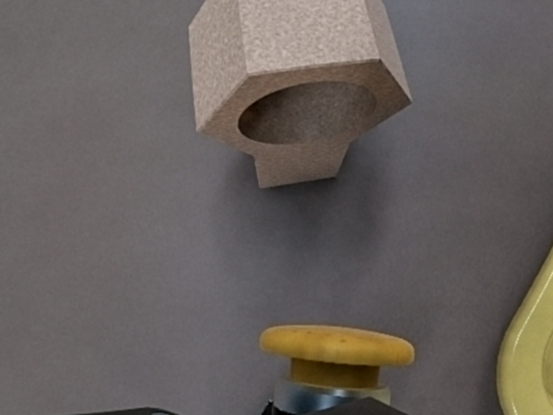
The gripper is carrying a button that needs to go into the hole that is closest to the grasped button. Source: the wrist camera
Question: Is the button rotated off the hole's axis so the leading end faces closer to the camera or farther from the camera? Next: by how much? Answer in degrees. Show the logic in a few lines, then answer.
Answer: If it were straight, the button would be seen about 91° from end-on
It's seen about 91° from end-on
Its rear end leans 91 - 91 = 0°
So: 0°
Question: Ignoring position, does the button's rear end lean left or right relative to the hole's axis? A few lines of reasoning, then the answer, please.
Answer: Leading end at (339, 326)
10 mm back along its center line: (335, 365)
If it were straight, that would be at (346, 364)
The difference has a component of 11.4 px left
At about 3.92 px/mm, that's 11.4 / 3.92 = 2.9 mm
Its rear end leans asin(2.9 / 10) = 17° that way, so its leading end points right
So: Left
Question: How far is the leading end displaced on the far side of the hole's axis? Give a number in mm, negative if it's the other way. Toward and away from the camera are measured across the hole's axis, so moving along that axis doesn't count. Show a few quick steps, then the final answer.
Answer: Leading end at (339, 326), hole at (307, 116)
Gap along the axis ≈ 64.6 mm
Pushed straight in, it lands at (295, 98)
Its miss has a component of 19.5 px closer to the camera
Scale that way ≈ 1.43 px/mm
Offset = 19.5 / 1.43 = 13.6 mm
So: -13.6
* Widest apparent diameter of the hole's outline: 141 px
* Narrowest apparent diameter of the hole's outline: 59 px
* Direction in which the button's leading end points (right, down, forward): [0.09, -0.97, 0.22]
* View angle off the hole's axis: 66°
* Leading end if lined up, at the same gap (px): (348, 324)
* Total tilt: 17°
